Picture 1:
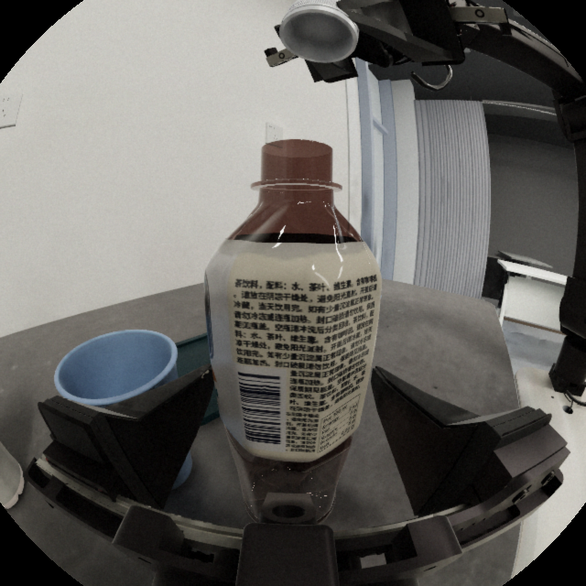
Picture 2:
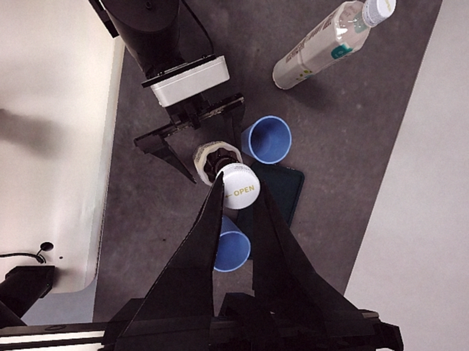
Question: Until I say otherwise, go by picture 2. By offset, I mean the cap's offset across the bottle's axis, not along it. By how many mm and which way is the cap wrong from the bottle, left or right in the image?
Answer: 7 mm left
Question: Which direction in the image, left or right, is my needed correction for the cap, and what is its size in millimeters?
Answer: Right, 7 mm
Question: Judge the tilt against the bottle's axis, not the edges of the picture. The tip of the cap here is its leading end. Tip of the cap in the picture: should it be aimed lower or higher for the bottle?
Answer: lower
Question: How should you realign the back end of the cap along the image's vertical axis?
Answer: Tilt it up
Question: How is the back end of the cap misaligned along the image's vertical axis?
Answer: Tilted down
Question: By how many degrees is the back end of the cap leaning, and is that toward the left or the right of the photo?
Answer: 5°, toward the left.
